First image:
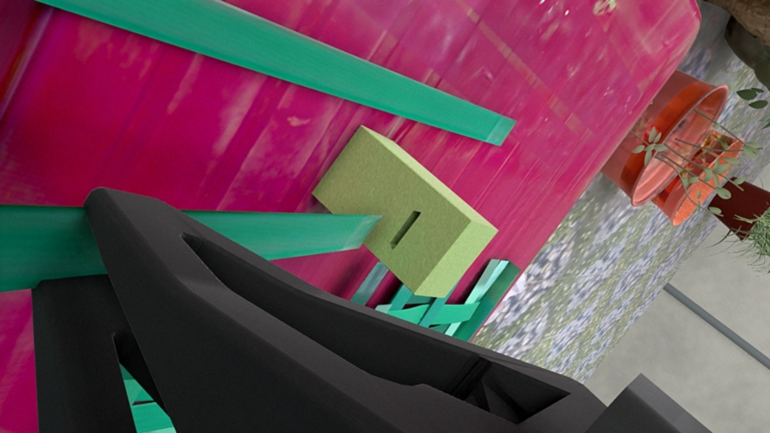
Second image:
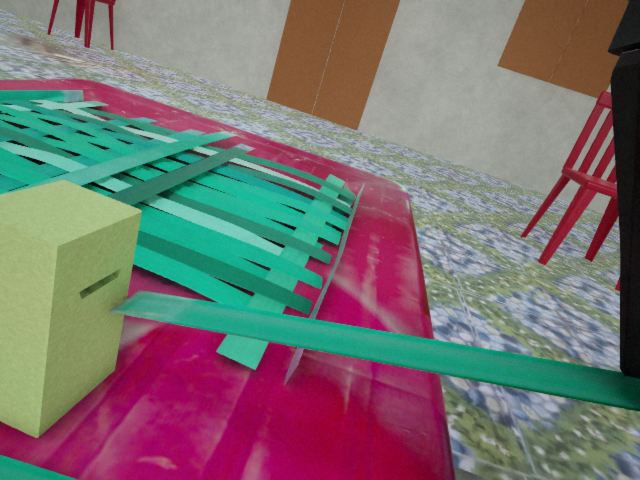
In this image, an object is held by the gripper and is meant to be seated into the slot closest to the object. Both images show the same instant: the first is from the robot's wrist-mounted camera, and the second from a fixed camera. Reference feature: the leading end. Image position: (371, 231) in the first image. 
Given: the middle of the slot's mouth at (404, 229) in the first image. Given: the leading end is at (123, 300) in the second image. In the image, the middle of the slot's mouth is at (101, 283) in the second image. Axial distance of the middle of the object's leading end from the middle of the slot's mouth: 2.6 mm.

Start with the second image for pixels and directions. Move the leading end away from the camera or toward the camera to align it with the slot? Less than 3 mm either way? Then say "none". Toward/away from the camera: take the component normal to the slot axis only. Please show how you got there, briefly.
The second image: leading end at (123, 300), slot at (101, 283)
The first image: leading end at (371, 231), slot at (404, 229)
Let g be the gap along the axis, d the offset away from the second image's camera, and s the offset downward in the second image
s ≈ 2.0 mm
In the second image it looks 7.9 mm out along the axis: 0.88 g + 0.47 d = 7.9
In the first image it looks 11.3 mm out along the axis: 0.47 g + 0.77 d + 0.43 s = 11.3
Solving: g = 2.6 mm, d = 12.0 mm
=> Toward

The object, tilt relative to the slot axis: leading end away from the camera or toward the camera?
Away

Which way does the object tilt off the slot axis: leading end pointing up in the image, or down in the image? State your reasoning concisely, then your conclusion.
Leading end at (123, 300)
50 mm back along its center line: (279, 328)
If it were straight, that would be at (274, 363)
The difference has a component of 33.0 px up in the image
At about 3.61 px/mm, that's 33.0 / 3.61 = 9.1 mm
Its rear end leans asin(9.1 / 50) = 10° that way, so its leading end points down in the image
=> Down

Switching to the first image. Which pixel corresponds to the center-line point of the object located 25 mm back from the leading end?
(348, 232)

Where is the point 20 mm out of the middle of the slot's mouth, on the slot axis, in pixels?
(377, 221)

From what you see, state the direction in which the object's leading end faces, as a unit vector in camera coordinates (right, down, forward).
[0.28, 0.01, 0.96]

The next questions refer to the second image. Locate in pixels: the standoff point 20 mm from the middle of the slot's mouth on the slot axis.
(164, 310)

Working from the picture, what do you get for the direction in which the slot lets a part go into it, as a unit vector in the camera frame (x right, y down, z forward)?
[-0.93, -0.35, 0.11]

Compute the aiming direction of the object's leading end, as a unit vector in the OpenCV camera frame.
[-0.97, -0.13, 0.22]

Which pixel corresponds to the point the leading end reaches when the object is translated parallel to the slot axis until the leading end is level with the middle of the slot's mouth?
(116, 297)

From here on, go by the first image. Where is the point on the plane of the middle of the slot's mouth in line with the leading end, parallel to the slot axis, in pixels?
(374, 232)

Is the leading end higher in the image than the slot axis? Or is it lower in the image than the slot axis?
Lower

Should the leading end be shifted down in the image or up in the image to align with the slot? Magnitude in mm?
Up, 3.9 mm
